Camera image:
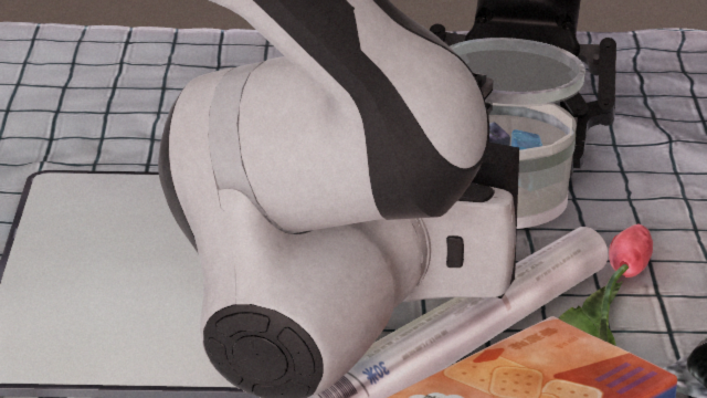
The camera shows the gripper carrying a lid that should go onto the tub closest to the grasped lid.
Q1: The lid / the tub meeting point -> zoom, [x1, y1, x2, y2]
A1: [360, 0, 610, 250]
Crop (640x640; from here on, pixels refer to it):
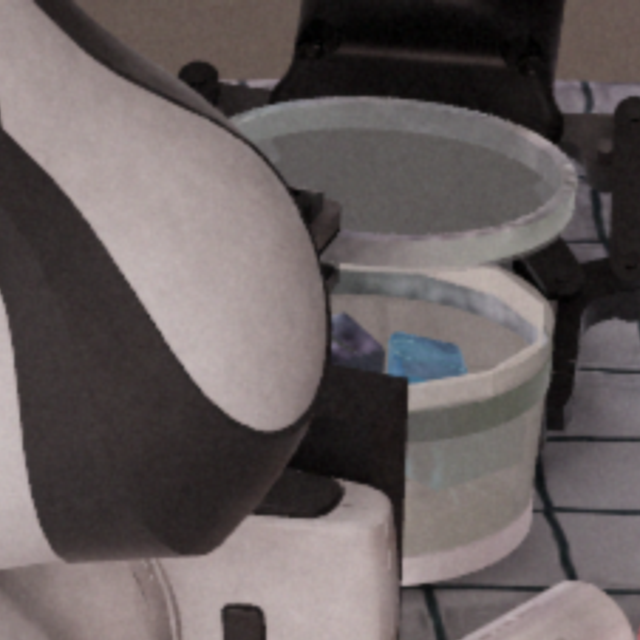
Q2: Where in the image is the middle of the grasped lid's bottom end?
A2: (380, 199)
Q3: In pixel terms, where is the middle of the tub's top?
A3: (373, 313)
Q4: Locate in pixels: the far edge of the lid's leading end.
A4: (384, 129)
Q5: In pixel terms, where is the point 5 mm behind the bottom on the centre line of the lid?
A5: (382, 181)
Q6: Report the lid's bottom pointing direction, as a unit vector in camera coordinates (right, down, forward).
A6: [-0.03, 0.90, 0.43]
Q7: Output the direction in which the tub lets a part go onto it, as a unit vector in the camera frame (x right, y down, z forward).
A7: [-0.02, 0.90, 0.44]
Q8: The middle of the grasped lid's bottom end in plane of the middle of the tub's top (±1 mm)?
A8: no
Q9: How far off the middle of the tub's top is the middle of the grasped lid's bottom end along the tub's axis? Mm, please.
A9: 33.9 mm
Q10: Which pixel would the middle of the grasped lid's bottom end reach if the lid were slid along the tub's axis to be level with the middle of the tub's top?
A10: (374, 315)
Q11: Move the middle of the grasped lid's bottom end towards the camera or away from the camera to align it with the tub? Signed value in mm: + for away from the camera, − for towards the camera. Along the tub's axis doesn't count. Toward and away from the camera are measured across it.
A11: 1.3
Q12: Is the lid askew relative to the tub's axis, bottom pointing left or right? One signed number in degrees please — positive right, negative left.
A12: -1
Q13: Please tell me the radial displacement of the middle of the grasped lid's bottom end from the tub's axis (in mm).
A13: 1.4 mm
